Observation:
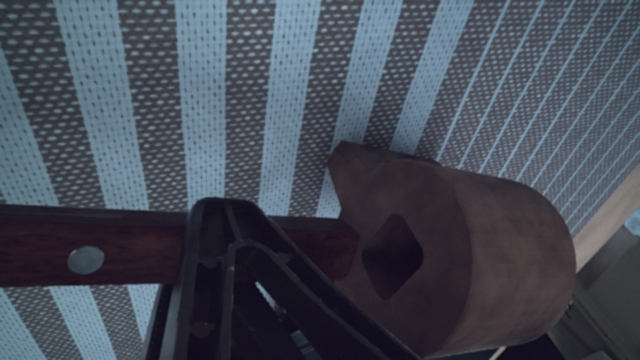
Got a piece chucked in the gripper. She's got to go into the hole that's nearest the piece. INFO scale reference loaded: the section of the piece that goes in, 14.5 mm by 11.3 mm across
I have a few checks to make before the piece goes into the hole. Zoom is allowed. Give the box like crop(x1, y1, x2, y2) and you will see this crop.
crop(270, 190, 430, 350)
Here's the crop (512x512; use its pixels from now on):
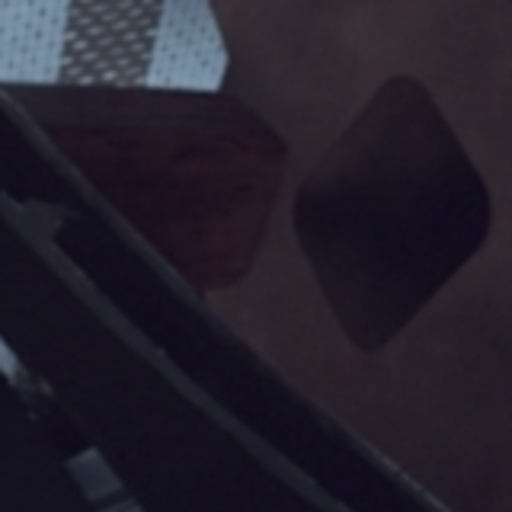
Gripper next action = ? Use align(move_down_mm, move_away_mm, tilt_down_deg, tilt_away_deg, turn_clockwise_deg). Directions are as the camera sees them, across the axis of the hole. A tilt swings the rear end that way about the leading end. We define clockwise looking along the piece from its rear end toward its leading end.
align(1.5, -7.0, -1, 0, 21)
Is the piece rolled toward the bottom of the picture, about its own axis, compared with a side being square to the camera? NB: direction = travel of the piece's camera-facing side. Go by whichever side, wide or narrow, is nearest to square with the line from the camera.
Yes
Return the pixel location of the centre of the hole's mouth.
(384, 212)
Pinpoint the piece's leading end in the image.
(243, 189)
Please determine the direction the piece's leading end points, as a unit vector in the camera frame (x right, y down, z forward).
[0.81, 0.10, 0.58]
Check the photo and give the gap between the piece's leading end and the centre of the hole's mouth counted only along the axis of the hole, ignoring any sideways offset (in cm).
0.9 cm
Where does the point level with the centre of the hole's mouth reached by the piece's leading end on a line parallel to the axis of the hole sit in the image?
(327, 192)
